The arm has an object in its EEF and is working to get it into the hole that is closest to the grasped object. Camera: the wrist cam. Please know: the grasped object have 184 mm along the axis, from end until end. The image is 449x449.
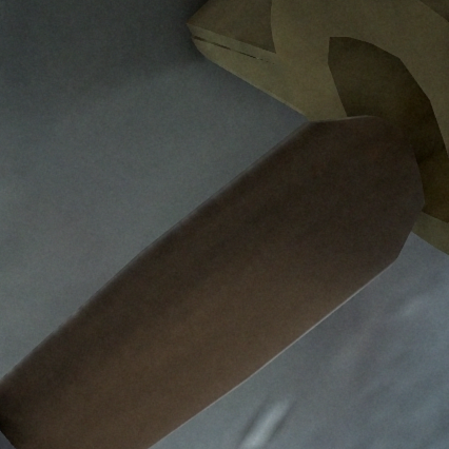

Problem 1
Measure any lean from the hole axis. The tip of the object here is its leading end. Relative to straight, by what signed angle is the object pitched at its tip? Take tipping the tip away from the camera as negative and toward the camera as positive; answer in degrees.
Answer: -5°

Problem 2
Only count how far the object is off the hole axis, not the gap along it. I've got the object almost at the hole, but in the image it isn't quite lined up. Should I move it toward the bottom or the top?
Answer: top

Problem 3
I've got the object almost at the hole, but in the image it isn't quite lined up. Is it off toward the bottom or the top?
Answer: bottom

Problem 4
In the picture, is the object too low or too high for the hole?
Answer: It's too low in the picture.

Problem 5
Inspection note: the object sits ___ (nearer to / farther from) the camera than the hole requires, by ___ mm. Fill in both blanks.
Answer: Farther from, 0.9 mm

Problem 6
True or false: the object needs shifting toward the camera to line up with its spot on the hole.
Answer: True

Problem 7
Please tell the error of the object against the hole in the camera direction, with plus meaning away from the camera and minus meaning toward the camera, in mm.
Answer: +0.9 mm
